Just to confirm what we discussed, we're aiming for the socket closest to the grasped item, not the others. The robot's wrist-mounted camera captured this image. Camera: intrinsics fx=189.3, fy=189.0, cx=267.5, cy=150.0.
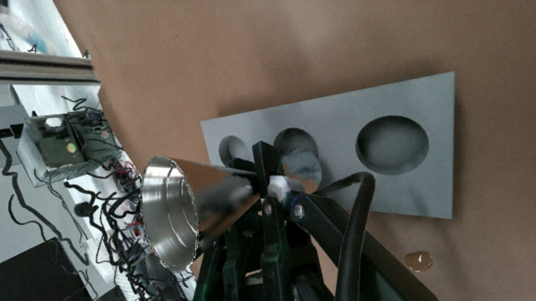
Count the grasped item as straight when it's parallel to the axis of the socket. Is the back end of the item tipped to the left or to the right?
left
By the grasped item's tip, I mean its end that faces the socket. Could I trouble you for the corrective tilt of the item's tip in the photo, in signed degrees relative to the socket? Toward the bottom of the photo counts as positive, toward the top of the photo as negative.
-11°
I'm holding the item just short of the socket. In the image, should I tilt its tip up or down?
Up
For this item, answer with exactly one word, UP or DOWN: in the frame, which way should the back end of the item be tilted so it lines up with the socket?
DOWN
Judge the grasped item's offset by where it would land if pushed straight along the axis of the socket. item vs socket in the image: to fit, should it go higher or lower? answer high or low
high
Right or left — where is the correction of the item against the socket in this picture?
Left
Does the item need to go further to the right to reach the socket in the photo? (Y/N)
N
